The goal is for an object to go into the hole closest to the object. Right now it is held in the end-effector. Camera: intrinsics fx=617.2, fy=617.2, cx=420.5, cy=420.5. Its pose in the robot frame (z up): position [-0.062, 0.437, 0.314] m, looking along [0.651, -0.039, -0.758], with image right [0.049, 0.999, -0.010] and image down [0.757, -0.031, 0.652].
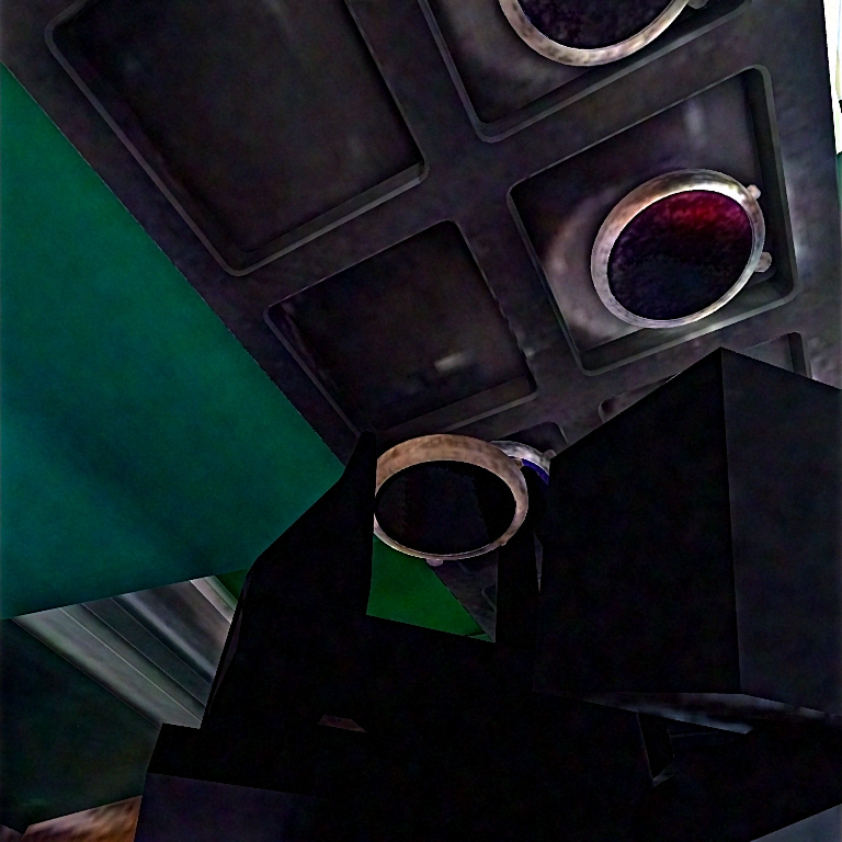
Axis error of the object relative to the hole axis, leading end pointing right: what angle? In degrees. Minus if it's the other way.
+1
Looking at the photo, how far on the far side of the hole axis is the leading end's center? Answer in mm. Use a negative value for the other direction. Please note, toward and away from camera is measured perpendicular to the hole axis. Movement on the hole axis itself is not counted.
+21.3
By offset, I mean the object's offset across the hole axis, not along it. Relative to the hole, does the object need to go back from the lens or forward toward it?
Forward toward the lens, 21.3 mm.
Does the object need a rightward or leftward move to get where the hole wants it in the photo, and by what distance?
Leftward, 10.6 mm
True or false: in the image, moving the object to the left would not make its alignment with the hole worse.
True
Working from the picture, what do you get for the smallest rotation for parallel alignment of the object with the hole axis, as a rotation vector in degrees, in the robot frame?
[-1, 0, 0]
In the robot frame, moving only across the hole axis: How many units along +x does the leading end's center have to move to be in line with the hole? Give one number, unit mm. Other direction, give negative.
-21.8
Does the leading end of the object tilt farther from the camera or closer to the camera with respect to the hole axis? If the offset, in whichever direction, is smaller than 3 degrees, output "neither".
neither
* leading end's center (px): [444, 490]
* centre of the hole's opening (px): [408, 355]
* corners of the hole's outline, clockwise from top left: [258, 311], [453, 214], [543, 394], [375, 458]
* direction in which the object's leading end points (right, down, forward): [0.02, -0.65, 0.76]
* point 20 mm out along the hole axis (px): [406, 396]
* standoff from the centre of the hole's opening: 35.0 mm
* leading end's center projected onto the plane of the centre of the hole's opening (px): [442, 409]
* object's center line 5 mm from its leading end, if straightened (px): [444, 503]
